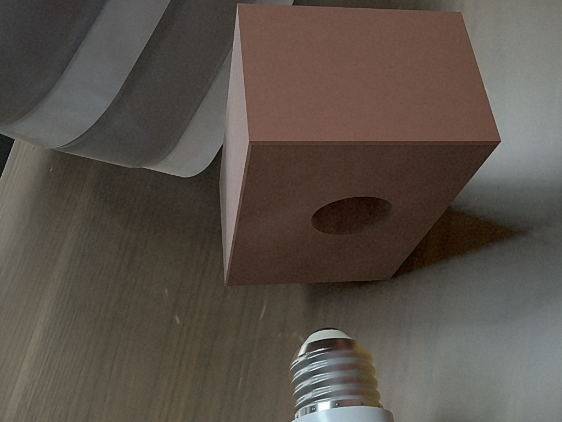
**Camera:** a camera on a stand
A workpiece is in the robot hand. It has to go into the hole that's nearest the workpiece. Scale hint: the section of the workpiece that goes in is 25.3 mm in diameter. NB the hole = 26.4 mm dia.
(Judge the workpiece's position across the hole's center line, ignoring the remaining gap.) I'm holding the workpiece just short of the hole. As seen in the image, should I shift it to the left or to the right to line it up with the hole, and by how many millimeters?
To the right, 13.4 mm

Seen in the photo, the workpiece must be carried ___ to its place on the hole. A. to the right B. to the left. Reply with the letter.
A

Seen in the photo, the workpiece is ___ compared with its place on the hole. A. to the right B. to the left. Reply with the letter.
B

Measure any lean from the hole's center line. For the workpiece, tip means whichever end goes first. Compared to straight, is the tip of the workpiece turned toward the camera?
No

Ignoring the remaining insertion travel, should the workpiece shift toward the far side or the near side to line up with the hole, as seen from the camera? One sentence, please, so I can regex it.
It should shift toward the near side.

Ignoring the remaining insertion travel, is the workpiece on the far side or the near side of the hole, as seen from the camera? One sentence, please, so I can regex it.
It is on the far side.
